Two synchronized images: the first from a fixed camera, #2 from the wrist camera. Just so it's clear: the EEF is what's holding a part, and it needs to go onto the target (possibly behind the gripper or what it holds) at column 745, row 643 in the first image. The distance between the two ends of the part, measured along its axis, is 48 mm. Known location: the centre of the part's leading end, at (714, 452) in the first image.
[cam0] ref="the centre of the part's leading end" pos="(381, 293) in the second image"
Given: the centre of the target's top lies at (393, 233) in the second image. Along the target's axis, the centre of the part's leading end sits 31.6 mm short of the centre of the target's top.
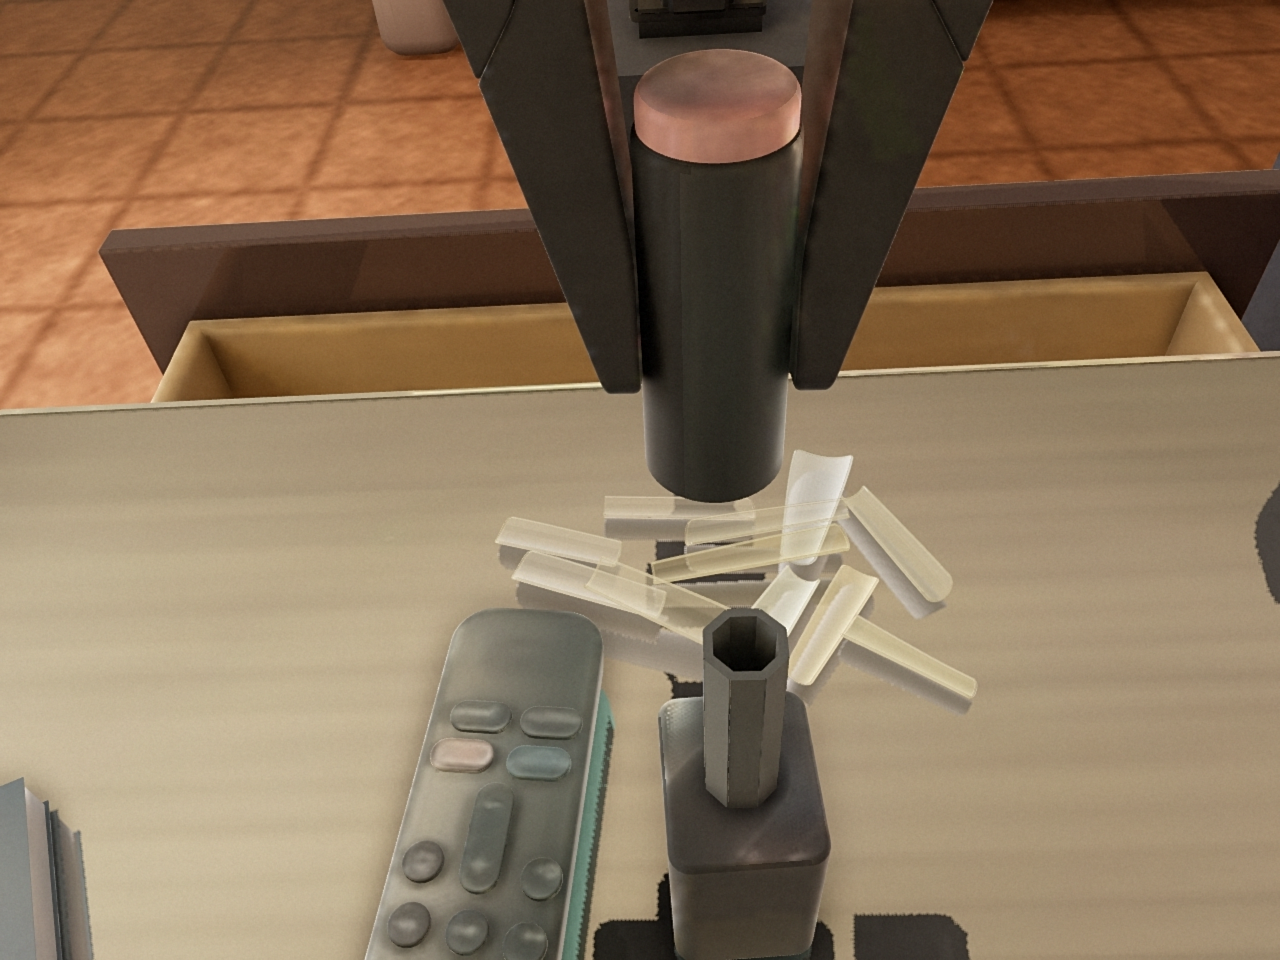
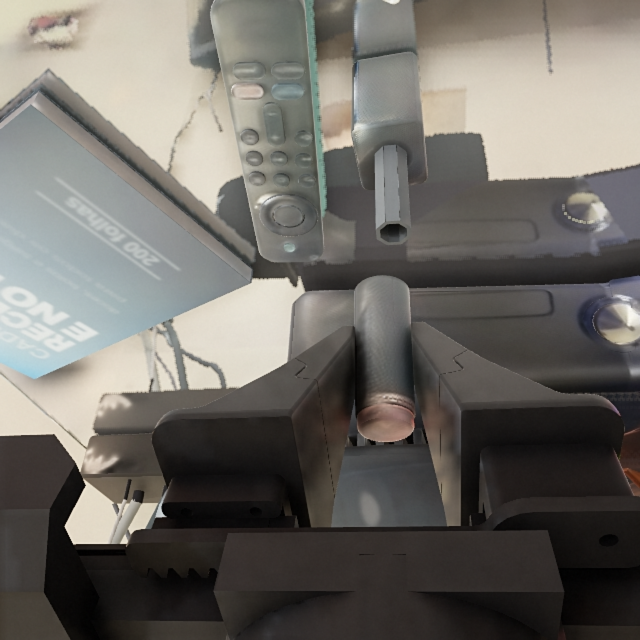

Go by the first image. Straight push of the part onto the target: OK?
Not yet. Move the part 4.6 mm right and 6.8 mm closer to the camera. Then push it straight on.
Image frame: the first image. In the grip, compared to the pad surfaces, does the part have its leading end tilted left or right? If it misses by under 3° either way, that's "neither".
neither
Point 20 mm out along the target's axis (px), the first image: (749, 554)
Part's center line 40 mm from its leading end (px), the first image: (716, 154)
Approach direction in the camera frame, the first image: [0.05, 0.68, 0.73]
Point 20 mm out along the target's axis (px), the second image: (395, 277)
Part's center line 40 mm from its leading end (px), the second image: (385, 407)
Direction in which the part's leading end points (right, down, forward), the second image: [0.04, -0.81, 0.59]
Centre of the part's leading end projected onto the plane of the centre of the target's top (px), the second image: (380, 219)
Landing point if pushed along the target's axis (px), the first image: (714, 603)
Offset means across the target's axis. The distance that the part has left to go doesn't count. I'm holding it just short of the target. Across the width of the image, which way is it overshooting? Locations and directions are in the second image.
To the left.
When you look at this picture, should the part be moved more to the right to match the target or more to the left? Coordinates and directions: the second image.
right
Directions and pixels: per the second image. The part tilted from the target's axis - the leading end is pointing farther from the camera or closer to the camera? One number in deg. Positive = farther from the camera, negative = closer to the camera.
0.8
